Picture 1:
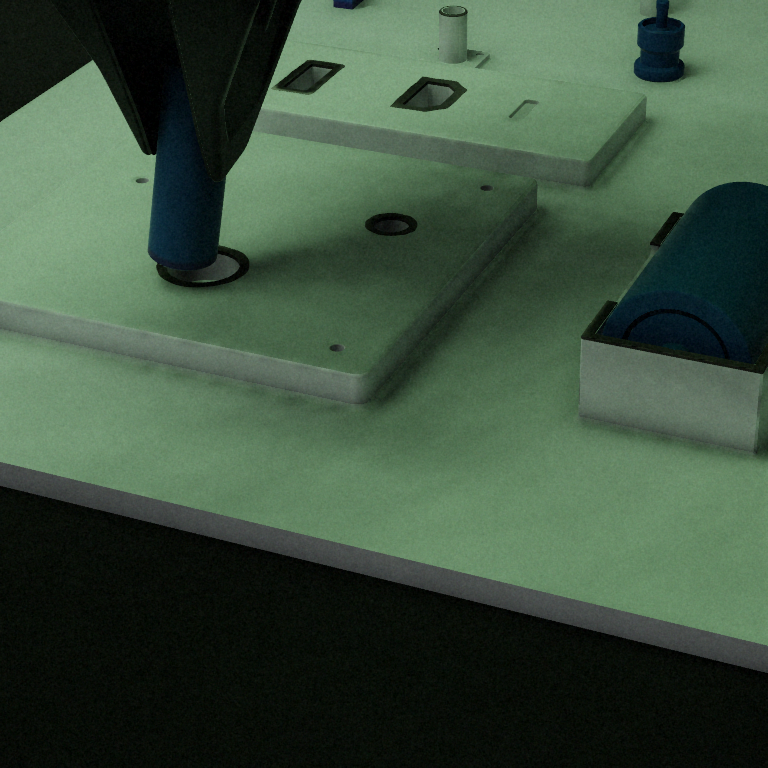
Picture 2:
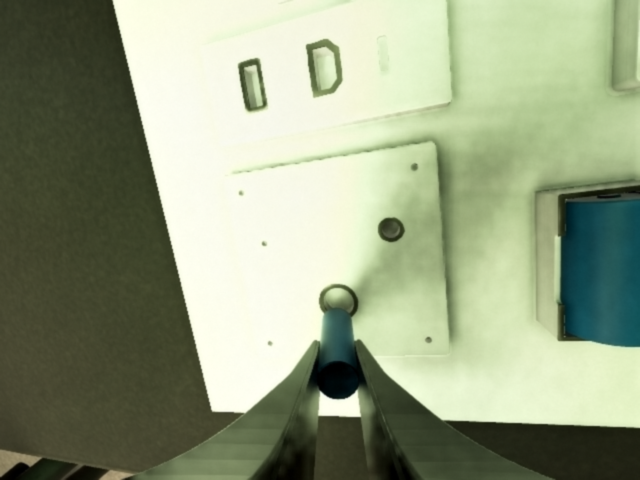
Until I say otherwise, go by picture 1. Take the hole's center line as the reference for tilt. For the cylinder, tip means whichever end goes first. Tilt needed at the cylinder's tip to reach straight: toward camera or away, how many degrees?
Toward, 4°
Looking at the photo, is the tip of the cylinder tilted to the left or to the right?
To the left.
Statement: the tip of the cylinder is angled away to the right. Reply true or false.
false
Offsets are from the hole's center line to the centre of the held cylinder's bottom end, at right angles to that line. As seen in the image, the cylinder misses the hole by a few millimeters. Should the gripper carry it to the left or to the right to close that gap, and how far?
To the right, 4.7 mm
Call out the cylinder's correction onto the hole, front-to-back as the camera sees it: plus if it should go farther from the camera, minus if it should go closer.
+6.3 mm
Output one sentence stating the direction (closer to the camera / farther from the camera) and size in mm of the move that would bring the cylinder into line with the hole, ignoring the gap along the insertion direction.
Move it 6.3 mm farther from the camera.
